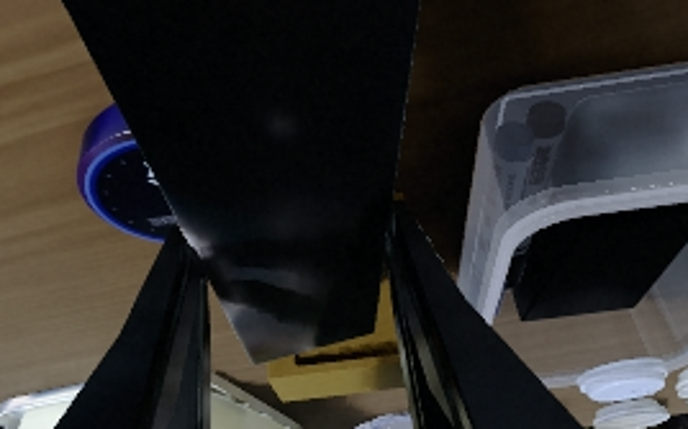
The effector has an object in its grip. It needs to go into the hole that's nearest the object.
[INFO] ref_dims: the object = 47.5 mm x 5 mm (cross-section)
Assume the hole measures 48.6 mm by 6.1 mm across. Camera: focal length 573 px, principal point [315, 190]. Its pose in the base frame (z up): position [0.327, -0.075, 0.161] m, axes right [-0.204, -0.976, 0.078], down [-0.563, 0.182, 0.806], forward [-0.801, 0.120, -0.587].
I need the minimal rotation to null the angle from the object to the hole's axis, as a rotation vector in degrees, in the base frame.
[0, 4, 5]
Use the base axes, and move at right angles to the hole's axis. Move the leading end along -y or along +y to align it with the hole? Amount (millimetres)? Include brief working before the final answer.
Move right ≈ 13.5 mm, along [-0.07, -0.98, -0.21]
Move to the far side ≈ 1.6 mm, along [0.01, 0.20, -0.98]
y: 13.5 × -0.98 + 1.6 × 0.2 = -12.9 mm
Answer: -y, 12.9 mm
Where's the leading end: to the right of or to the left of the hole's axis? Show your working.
Leading end at [313, 344], hole at [351, 352]
Gap along the axis ≈ 26.1 mm
Pushed straight in, it lands at [322, 366]
Its miss has a component of 32.7 px left
Scale that way ≈ 2.43 px/mm
Offset = 32.7 / 2.43 = 13.5 mm
Answer: left
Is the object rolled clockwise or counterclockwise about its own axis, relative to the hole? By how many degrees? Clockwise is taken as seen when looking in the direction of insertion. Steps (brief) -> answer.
Across its leading end, its midline runs from [251, 360] to [373, 327]
Matched to the hole, that would run from [250, 350] to [375, 338]
So it's rolled about 10° counterclockwise
Answer: counterclockwise, 10 degrees
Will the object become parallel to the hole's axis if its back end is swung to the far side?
yes
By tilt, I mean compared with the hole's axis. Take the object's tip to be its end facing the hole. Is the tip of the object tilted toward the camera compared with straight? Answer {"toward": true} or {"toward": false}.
{"toward": false}
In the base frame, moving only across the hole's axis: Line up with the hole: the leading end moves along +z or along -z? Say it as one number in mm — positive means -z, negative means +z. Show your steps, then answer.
Move right ≈ 13.5 mm, along [-0.07, -0.98, -0.21]
Move to the far side ≈ 1.6 mm, along [0.01, 0.20, -0.98]
z: 13.5 × -0.21 + 1.6 × -0.98 = -4.4 mm
Answer: 4.4
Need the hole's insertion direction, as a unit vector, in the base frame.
[-1.00, 0.07, 0.00]
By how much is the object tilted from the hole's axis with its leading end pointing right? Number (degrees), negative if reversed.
-4
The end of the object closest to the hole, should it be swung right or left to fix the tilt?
It should be swung right.
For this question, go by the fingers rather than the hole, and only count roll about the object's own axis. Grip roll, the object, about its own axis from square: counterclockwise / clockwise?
counterclockwise
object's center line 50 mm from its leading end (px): [305, 295]
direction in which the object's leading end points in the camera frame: [0.04, 0.52, 0.85]
